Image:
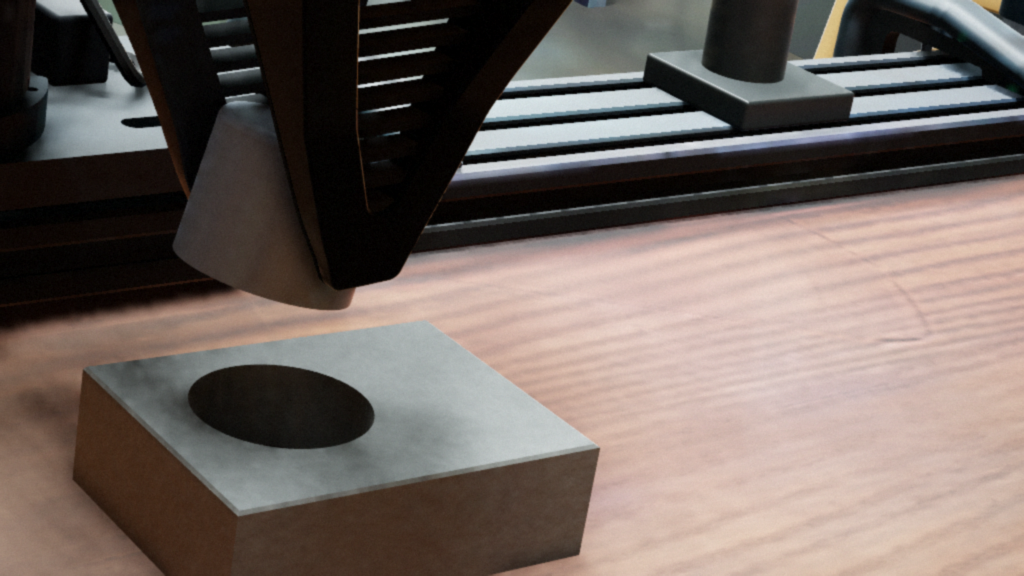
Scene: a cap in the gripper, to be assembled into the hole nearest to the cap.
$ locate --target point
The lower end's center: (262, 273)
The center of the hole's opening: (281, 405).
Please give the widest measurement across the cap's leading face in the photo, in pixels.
187 px
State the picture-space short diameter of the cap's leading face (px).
43 px
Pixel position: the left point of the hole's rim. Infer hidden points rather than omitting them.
(188, 393)
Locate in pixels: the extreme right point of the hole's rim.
(374, 416)
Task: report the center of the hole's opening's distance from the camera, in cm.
39.0 cm
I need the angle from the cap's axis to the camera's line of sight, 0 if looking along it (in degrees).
76.5°
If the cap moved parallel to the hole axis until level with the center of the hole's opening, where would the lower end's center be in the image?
(247, 394)
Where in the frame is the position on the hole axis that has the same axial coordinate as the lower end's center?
(298, 284)
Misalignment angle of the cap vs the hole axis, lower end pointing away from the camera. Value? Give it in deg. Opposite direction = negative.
-9.0
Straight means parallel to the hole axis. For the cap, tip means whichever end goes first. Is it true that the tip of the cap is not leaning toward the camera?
No
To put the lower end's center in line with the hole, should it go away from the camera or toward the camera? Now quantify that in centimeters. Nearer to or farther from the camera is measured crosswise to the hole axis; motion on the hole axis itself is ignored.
toward, 0.27 cm
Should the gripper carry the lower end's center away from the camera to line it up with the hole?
no
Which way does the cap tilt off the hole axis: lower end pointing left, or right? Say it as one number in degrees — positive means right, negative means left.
-11.0
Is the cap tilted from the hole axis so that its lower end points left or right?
left
